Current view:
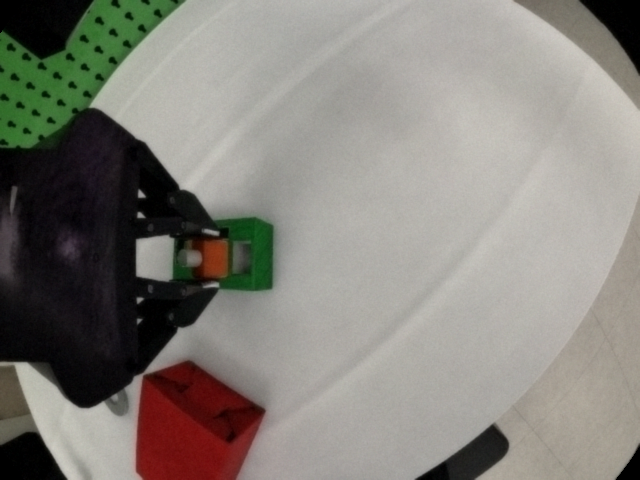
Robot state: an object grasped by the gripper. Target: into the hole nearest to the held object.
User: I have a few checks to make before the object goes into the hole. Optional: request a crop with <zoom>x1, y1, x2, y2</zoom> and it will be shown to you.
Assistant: <zoom>170, 220, 280, 330</zoom>
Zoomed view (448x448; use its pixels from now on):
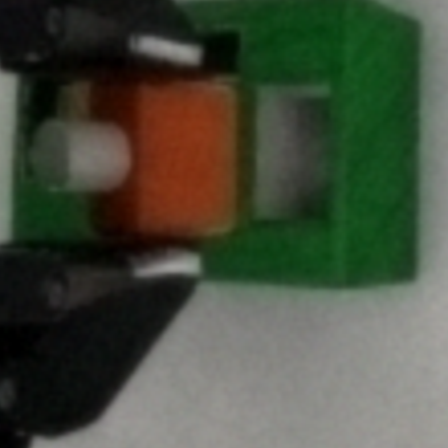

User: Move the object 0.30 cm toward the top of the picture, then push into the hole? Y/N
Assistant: No. Swing the object's back end 4.2° toward the top of the picture and 6.1° toward the viewer, pivoting on its leading end. Then make that move, and push it straight in.
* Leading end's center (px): (211, 158)
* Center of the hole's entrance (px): (289, 153)
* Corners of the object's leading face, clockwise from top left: (185, 91), (242, 89), (241, 229), (184, 225)
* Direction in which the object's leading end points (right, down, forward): [0.34, 0.07, 0.94]
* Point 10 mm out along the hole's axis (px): (262, 148)
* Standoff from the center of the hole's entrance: 2.62 cm
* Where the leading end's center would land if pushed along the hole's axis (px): (289, 169)
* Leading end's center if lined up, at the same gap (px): (212, 140)
